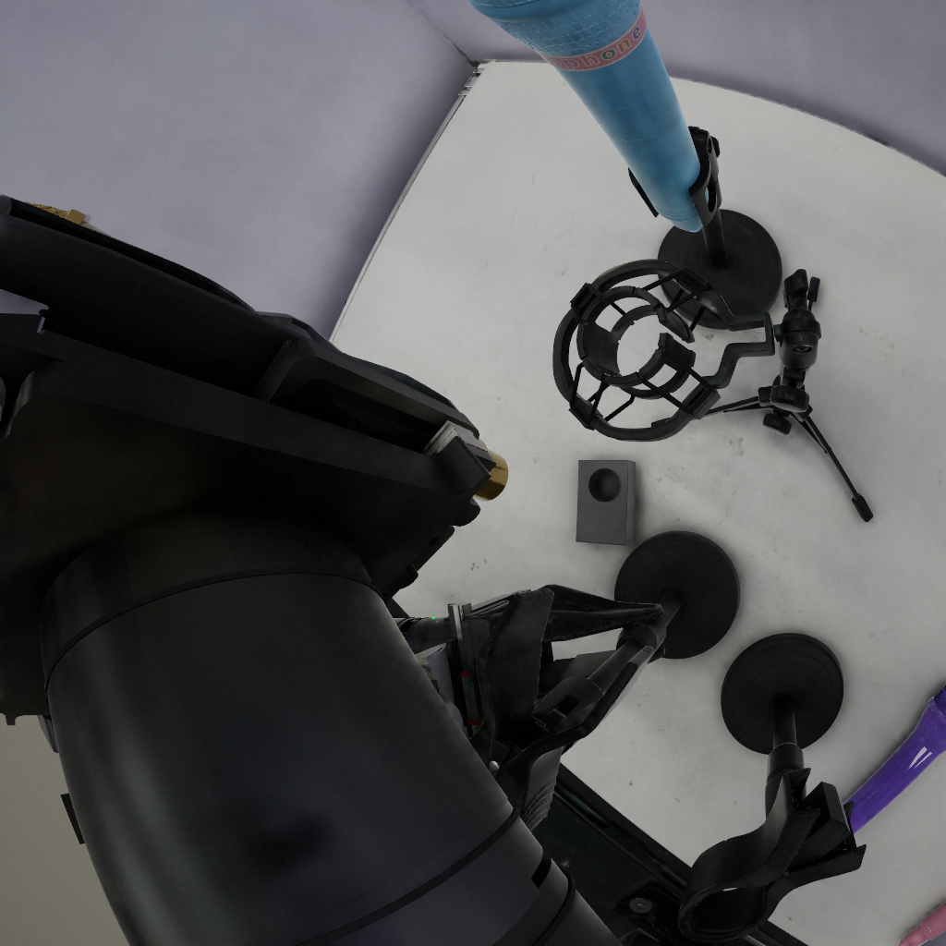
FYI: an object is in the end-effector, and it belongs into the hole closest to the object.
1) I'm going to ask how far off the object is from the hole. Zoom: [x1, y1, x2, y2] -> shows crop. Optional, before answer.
[400, 370, 660, 630]
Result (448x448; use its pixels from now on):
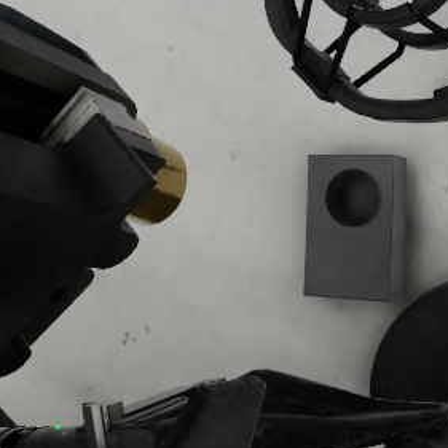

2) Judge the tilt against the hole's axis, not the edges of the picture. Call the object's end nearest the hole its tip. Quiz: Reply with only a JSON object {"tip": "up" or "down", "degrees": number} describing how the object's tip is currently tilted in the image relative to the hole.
{"tip": "down", "degrees": 12}
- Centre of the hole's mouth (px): [352, 198]
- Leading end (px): [153, 184]
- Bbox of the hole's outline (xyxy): [325, 168, 380, 227]
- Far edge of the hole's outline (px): [325, 196]
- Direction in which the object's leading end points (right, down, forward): [0.61, 0.25, 0.75]
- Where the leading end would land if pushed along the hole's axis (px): [350, 195]
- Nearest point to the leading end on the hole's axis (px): [156, 188]
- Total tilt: 13°
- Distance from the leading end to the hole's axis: 2 mm
